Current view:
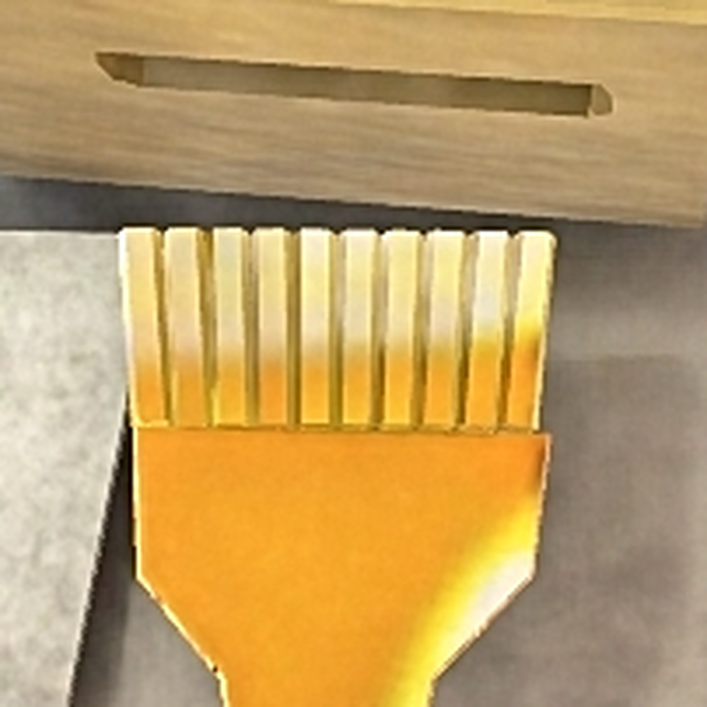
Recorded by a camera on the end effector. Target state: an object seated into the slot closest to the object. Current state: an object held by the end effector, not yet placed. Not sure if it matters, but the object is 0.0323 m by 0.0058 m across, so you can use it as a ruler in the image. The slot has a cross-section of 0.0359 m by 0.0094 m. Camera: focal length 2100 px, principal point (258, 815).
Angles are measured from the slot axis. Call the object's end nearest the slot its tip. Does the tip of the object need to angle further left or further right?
Further right
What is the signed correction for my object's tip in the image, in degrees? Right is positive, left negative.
6°
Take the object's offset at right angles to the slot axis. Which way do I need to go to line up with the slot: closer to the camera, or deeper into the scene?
Closer to the camera.
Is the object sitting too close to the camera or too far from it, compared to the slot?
Too far
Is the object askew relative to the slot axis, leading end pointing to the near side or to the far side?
Far side
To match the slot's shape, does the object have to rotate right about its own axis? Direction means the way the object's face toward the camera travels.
No
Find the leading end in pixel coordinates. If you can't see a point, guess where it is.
(336, 236)
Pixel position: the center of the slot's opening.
(351, 85)
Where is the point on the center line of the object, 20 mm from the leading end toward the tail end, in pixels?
(333, 507)
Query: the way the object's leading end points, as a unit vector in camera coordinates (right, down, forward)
[0.01, -1.00, -0.07]
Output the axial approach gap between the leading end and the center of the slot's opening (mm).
9
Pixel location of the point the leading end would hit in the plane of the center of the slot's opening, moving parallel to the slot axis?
(349, 115)
